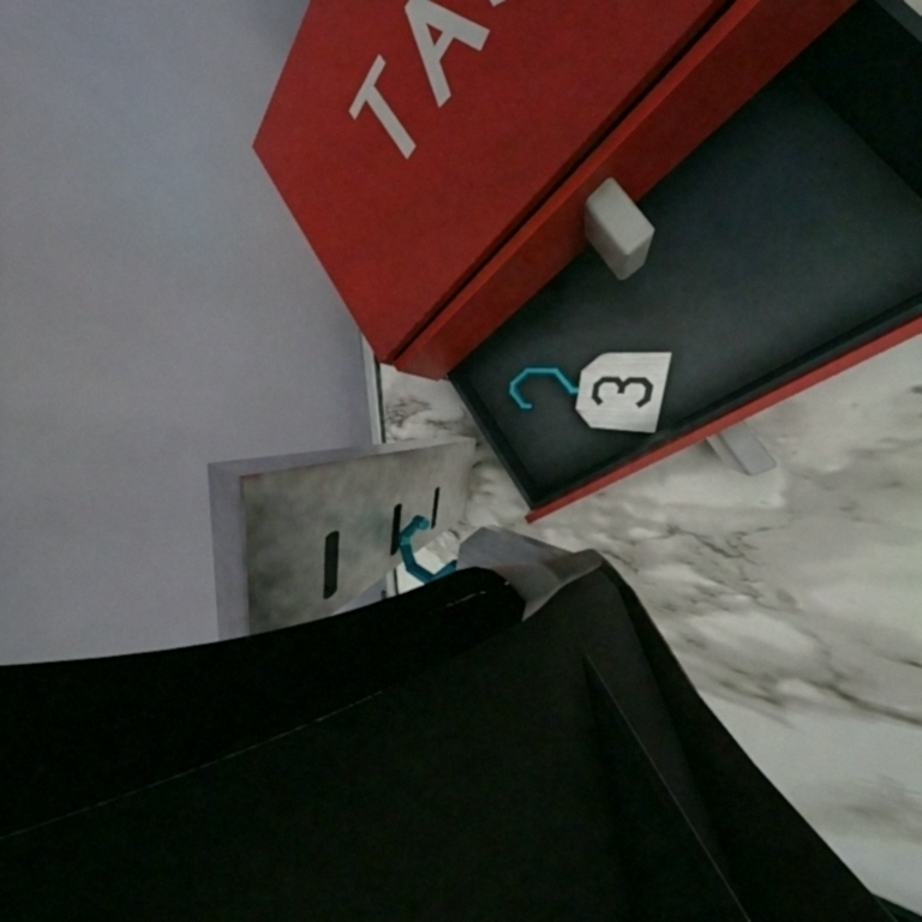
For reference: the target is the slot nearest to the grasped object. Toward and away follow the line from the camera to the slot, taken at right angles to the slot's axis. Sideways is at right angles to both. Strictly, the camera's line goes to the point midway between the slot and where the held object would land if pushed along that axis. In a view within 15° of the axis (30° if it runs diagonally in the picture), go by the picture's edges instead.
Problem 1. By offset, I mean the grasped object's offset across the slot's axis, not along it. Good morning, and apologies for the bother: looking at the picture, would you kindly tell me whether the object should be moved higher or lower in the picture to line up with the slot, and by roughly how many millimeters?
Higher, by 2 mm

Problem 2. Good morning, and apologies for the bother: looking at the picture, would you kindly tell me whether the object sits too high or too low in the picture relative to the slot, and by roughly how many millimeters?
Too low, by 2 mm

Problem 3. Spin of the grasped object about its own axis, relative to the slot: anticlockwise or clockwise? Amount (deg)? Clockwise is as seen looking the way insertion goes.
10 deg clockwise

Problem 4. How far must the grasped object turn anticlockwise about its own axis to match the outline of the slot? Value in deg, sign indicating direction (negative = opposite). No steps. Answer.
10

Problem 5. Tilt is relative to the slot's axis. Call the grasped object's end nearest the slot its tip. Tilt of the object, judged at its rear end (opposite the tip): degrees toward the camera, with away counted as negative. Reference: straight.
22°

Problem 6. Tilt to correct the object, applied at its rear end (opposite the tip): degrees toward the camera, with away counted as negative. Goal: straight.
-22°
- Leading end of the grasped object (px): (402, 537)
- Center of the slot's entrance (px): (396, 529)
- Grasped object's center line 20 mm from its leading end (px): (432, 554)
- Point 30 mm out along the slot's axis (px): (459, 554)
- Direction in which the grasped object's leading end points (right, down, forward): [-0.69, -0.10, 0.72]
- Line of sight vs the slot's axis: 58 deg
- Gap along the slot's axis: 5 mm
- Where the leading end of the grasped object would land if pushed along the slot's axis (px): (393, 533)
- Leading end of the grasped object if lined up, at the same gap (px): (404, 533)
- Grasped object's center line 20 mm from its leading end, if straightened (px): (444, 554)
